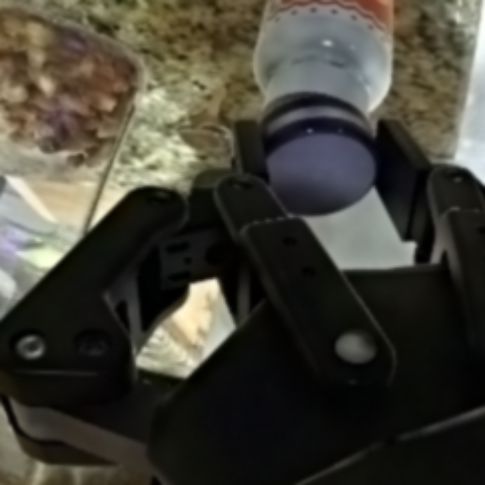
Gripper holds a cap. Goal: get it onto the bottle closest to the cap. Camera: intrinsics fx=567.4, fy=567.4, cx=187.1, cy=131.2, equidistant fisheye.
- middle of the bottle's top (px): [313, 127]
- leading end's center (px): [311, 144]
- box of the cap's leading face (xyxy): [250, 95, 372, 186]
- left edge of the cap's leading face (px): [249, 144]
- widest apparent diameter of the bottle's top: 108 px
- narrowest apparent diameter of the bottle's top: 65 px
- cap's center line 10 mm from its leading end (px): [315, 166]
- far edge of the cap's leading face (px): [307, 186]
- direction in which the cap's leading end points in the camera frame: [0.04, -0.67, 0.74]
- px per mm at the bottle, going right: 3.0
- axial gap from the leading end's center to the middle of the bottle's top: 8.5 mm
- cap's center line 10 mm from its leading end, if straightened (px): [307, 170]
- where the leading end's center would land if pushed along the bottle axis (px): [315, 123]

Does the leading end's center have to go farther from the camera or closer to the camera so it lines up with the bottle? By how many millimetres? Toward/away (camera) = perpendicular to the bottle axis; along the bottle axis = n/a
farther, 2.3 mm

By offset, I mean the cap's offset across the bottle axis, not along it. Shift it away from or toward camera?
Away

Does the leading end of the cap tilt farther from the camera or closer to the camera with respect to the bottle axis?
farther

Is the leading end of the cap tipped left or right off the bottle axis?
left

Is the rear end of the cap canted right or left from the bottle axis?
right
